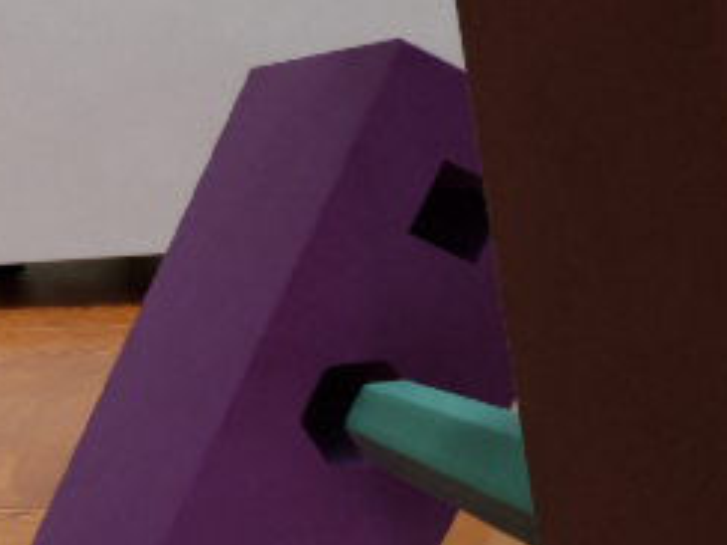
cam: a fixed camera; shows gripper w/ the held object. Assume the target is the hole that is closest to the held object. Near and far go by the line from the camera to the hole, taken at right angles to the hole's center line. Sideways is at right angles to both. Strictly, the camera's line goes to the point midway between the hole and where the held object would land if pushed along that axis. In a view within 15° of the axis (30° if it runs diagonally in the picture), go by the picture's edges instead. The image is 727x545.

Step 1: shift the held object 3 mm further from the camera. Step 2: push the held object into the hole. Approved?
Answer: Not yet. Tilt the held object's rear end 2.0° toward the bottom of the picture and 7.2° further from the camera, pivoting on its leading end. Then make that move, and guide it straight in.
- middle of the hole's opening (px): (359, 415)
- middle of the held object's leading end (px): (386, 420)
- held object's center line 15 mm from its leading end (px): (442, 443)
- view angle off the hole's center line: 25.6°
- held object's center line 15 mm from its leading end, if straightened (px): (457, 458)
